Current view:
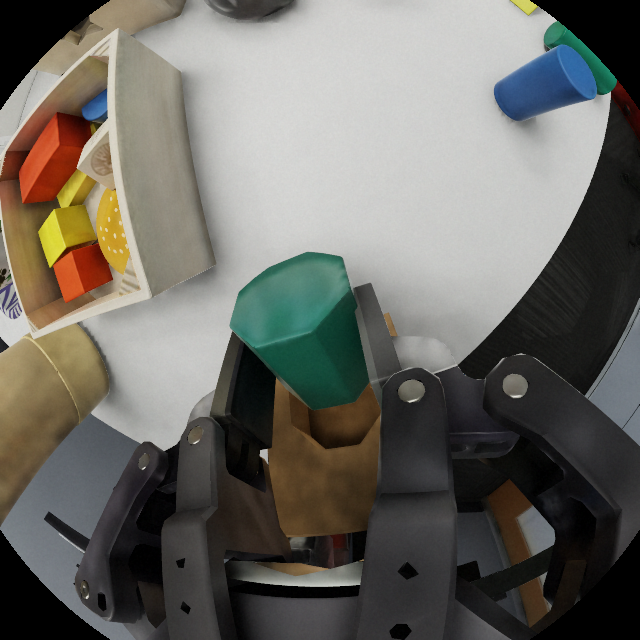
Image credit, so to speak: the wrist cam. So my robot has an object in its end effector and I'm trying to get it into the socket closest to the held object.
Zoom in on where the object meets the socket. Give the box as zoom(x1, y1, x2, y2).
zoom(230, 280, 460, 510)
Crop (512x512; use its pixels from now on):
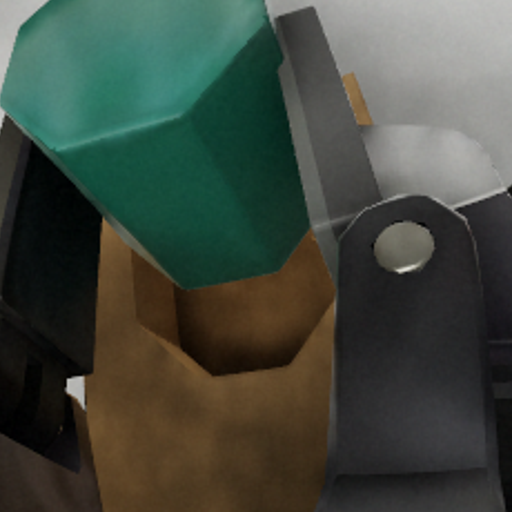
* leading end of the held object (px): (218, 191)
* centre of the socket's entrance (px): (224, 272)
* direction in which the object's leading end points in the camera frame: [0.35, 0.66, 0.66]
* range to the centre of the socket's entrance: 11.2 cm
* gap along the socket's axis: 11.9 mm
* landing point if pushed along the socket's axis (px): (236, 217)
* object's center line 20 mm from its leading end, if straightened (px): (181, 133)
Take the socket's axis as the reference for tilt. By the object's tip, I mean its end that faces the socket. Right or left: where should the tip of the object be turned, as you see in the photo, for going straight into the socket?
left
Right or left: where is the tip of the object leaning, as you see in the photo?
right
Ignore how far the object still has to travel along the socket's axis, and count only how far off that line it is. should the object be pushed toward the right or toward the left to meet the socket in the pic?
toward the left
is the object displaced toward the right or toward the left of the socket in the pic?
toward the right
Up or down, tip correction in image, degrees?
Up 7°
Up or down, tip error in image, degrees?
Down 7°
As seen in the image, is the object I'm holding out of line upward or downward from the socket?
upward
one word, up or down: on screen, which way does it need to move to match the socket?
down
